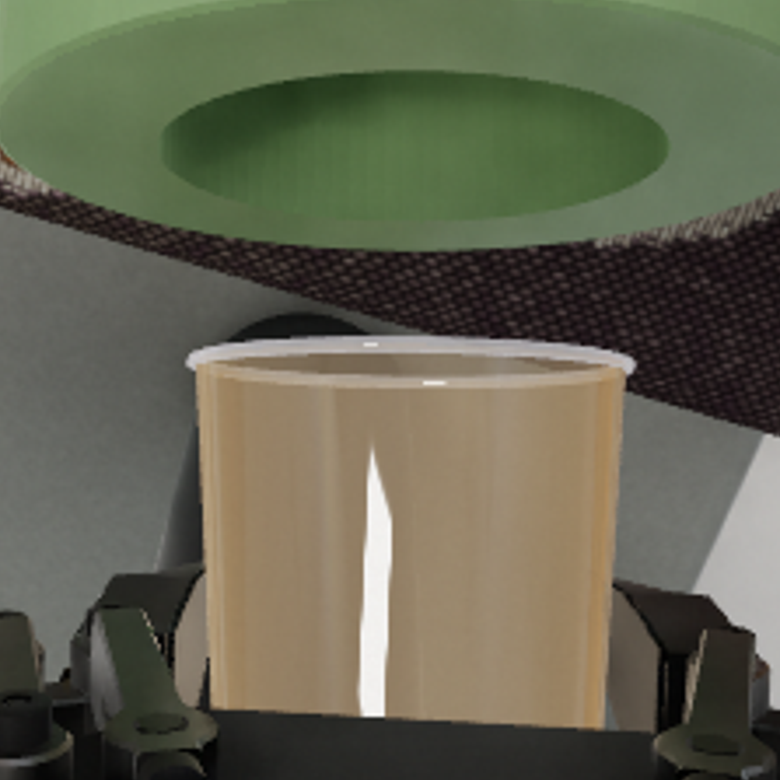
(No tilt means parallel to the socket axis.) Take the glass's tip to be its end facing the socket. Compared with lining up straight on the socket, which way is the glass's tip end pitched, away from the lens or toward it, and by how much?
Toward the lens, 3°
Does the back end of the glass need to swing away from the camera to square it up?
No
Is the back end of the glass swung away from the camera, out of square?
Yes
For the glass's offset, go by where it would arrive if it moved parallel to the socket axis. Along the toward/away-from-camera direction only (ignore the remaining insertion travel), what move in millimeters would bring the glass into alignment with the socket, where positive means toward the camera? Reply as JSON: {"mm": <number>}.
{"mm": 23.8}
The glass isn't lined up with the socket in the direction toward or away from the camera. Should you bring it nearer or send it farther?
Nearer
